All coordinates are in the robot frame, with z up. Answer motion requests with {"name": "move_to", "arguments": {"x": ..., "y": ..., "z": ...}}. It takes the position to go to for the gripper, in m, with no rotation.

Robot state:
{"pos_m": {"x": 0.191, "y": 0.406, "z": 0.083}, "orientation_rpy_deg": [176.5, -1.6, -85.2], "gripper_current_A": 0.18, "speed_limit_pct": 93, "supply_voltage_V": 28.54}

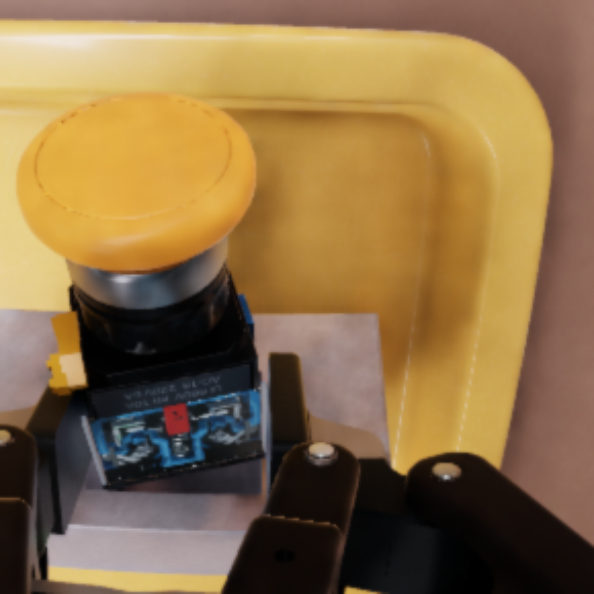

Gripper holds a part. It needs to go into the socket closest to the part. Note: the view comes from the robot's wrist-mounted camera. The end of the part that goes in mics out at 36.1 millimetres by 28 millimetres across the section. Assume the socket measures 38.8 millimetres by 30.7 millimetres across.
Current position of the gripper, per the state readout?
{"x": 0.191, "y": 0.406, "z": 0.083}
